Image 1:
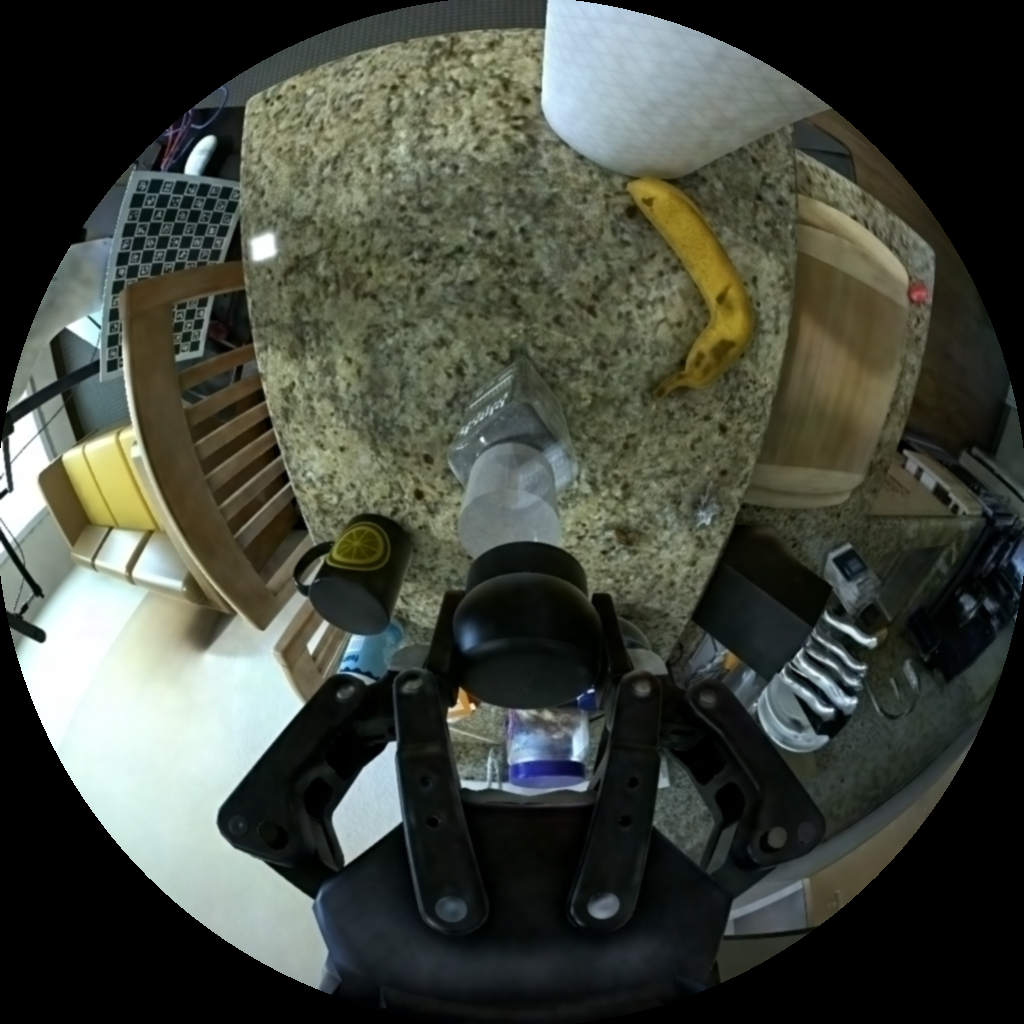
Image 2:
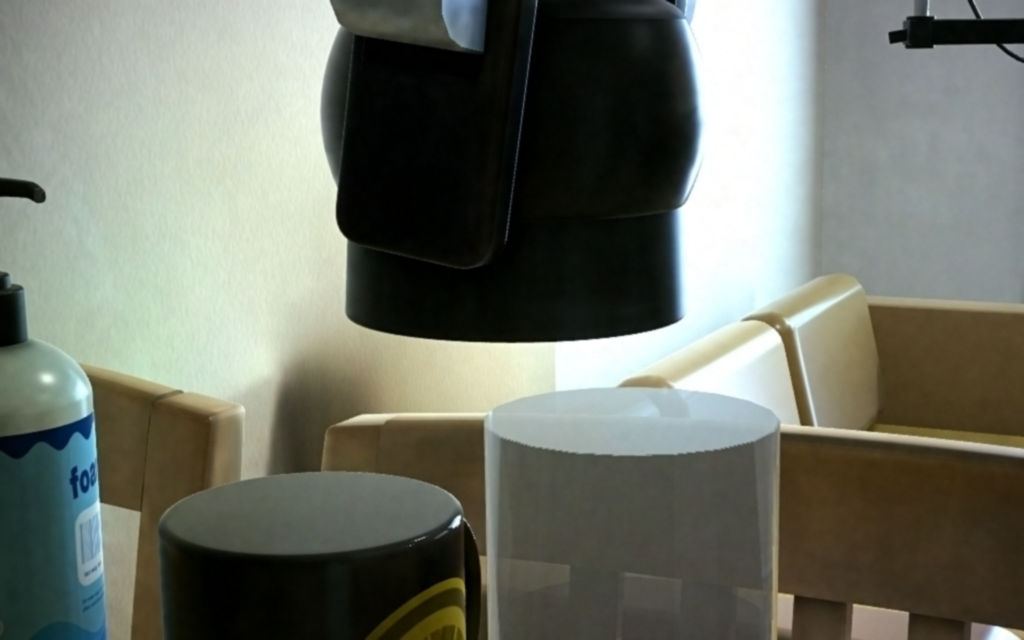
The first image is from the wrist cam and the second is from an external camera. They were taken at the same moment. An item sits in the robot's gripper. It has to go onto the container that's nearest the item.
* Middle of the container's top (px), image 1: (509, 533)
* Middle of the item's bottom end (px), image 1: (526, 587)
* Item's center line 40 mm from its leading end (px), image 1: (525, 677)
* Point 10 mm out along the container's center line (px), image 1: (508, 550)
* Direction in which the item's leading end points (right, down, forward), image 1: [0.04, -0.57, 0.82]
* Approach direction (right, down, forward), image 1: [0.03, -0.58, 0.81]
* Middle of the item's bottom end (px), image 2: (515, 312)
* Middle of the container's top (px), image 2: (630, 417)
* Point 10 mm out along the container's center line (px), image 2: (630, 348)
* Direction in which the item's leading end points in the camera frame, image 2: [0.00, 0.99, 0.17]
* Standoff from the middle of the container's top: 15 mm
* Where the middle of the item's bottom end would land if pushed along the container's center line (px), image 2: (517, 419)
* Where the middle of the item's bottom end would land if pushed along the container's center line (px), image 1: (526, 560)
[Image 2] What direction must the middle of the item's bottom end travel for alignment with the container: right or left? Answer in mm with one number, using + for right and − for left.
16
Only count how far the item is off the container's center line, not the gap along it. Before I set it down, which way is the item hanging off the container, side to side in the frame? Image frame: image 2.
Left
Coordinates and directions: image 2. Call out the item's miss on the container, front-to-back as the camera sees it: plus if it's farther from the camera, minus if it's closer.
-1 mm
